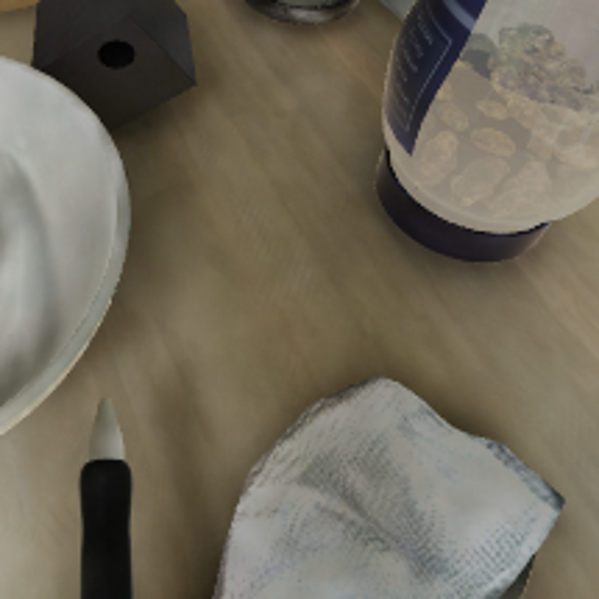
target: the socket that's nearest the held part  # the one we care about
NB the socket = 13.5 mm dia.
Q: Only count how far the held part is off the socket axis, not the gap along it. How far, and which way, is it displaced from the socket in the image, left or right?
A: 6 mm left
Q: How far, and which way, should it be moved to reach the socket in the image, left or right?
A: 6 mm right
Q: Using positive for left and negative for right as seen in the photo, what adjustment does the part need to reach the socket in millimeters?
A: -6 mm
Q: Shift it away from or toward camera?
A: Toward
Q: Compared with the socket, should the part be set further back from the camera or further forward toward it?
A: Further forward
